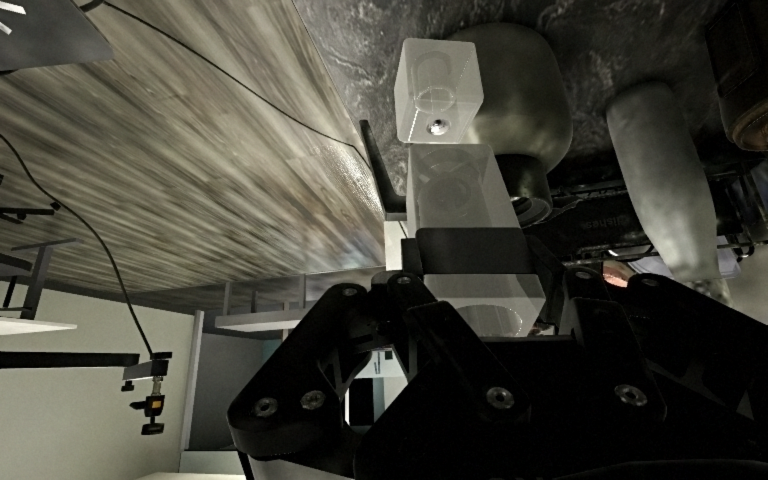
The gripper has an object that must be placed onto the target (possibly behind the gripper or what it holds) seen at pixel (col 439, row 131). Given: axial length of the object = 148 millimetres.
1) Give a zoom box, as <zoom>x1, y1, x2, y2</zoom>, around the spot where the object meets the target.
<zoom>360, 80, 540, 260</zoom>
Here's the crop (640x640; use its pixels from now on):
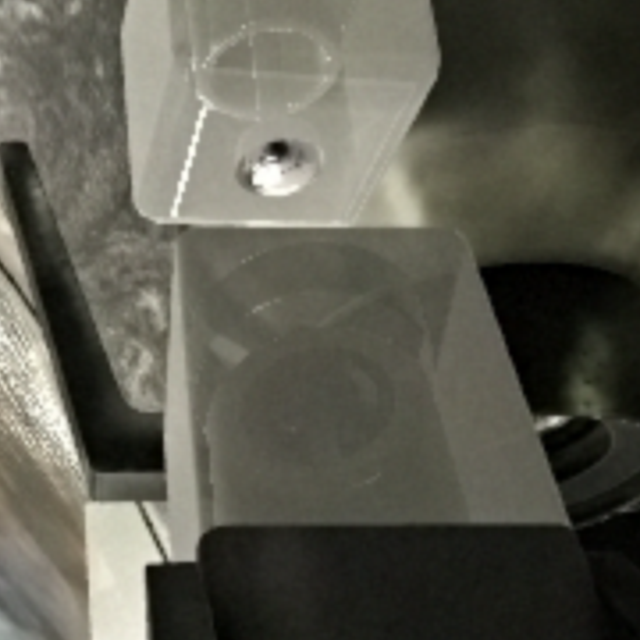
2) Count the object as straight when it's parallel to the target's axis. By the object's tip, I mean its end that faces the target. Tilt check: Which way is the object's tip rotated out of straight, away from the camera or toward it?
The tip is rotated 24° away from the camera.
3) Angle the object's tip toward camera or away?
toward
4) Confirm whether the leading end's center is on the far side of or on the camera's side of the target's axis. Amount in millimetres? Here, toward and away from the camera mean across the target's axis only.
0 mm
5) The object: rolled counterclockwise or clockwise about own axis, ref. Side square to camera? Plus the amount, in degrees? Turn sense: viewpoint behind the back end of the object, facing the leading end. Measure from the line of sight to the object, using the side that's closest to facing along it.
clockwise, 15°
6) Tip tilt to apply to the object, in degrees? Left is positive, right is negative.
-2°
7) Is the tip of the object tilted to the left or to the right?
The tip is tilted to the left.
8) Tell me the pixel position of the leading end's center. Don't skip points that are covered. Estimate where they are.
(304, 343)
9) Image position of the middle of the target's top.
(281, 182)
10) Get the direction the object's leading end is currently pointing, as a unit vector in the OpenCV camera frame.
[0.00, -0.73, 0.68]
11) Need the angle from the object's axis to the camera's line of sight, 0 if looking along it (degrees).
38°
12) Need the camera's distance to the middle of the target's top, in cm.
24.9 cm
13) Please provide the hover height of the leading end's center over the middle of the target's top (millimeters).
34 mm
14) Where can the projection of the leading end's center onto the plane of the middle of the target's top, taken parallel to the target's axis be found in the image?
(285, 180)
